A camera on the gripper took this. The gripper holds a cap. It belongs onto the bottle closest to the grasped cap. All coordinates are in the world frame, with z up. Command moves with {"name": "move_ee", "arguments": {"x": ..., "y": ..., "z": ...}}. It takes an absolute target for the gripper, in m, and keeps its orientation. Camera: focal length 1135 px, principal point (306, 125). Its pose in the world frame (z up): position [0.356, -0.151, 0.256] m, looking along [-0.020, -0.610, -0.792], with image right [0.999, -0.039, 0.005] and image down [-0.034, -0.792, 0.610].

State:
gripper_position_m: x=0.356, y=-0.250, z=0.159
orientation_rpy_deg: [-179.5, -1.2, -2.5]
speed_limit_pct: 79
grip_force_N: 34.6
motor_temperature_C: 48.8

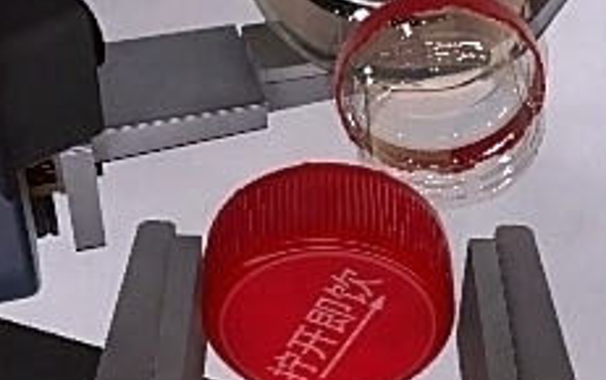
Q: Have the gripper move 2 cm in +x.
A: {"name": "move_ee", "arguments": {"x": 0.376, "y": -0.250, "z": 0.159}}

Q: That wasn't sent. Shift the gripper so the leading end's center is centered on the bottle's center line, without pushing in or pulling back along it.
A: {"name": "move_ee", "arguments": {"x": 0.373, "y": -0.249, "z": 0.159}}
